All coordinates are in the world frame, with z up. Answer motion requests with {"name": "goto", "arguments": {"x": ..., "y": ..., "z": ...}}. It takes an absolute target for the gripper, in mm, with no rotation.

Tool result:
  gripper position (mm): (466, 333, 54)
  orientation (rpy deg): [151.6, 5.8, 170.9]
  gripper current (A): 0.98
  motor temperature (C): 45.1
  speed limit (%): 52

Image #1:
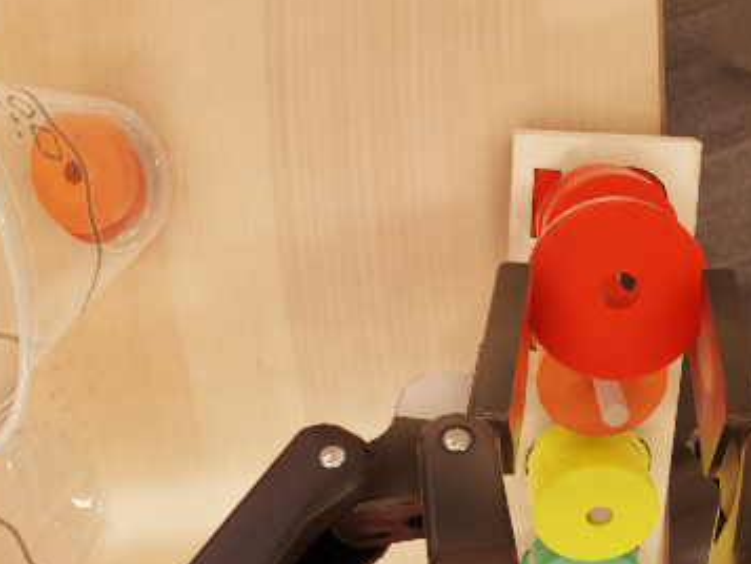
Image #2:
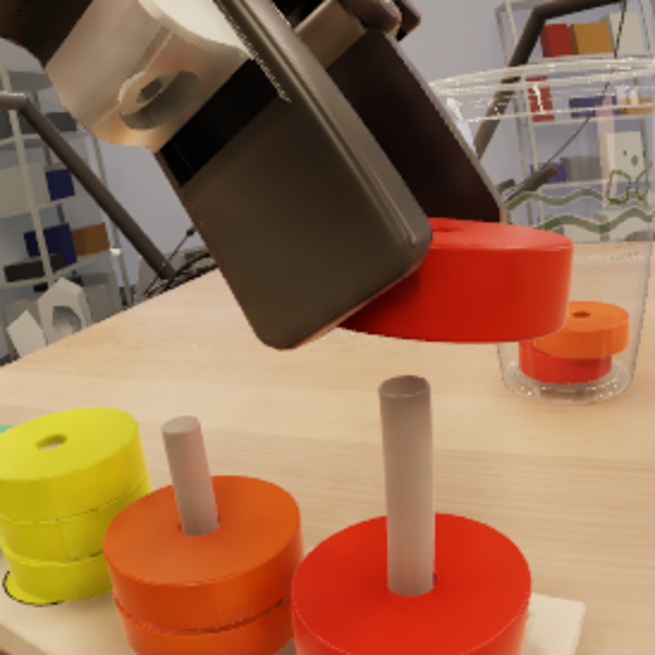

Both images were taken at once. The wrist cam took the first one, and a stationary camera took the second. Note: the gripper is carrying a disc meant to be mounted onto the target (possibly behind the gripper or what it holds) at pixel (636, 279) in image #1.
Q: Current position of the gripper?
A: (466, 333, 54)

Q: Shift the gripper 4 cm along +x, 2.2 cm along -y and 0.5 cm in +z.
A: {"name": "goto", "arguments": {"x": 506, "y": 311, "z": 59}}
